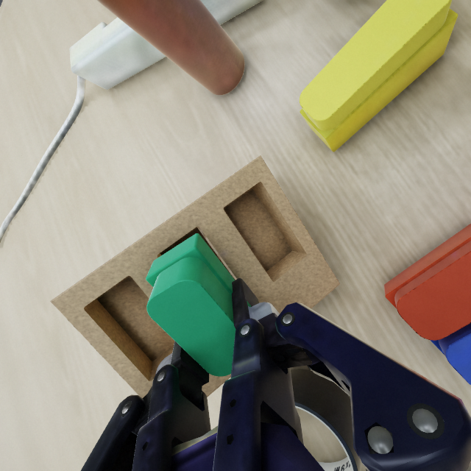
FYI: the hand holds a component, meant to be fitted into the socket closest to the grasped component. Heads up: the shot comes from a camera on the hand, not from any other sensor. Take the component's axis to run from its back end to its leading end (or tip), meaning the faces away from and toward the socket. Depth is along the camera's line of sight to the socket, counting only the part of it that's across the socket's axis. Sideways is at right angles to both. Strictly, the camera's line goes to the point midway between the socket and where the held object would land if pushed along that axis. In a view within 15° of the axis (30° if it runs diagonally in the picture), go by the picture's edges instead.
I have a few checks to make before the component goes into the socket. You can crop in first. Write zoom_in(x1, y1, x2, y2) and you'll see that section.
zoom_in(90, 170, 280, 360)
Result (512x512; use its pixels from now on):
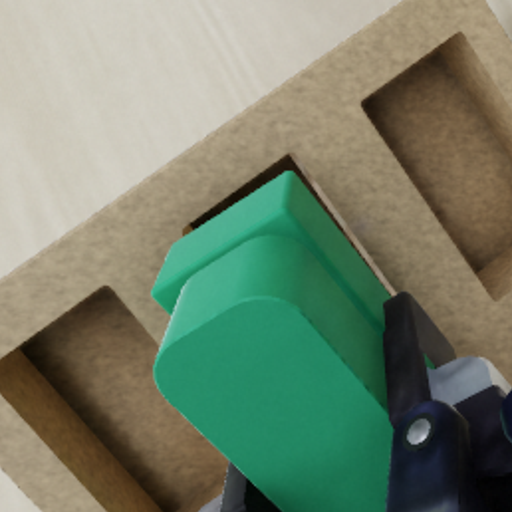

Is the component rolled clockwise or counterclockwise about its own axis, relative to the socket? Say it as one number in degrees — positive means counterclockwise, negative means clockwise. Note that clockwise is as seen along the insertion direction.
1

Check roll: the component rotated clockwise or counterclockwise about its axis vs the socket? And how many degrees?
1° counterclockwise

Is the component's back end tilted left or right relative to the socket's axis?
left

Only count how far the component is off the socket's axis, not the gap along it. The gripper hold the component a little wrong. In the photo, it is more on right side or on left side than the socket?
Left side

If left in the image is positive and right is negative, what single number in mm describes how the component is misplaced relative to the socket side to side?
+1.6 mm

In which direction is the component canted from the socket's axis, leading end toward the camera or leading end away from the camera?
toward

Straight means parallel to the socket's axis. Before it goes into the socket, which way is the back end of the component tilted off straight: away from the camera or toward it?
The back end is tilted 13° away from the camera.
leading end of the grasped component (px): (316, 311)
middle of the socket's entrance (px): (315, 293)
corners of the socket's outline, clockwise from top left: (178, 231), (292, 149), (437, 349), (336, 431)
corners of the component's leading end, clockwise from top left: (168, 246), (291, 167), (448, 369), (338, 431)
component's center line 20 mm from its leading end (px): (314, 370)
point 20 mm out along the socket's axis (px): (327, 315)
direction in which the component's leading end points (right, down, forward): [-0.08, -0.40, 0.91]
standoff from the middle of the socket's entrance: 15.0 mm
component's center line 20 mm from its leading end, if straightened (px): (331, 338)
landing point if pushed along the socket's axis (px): (308, 295)
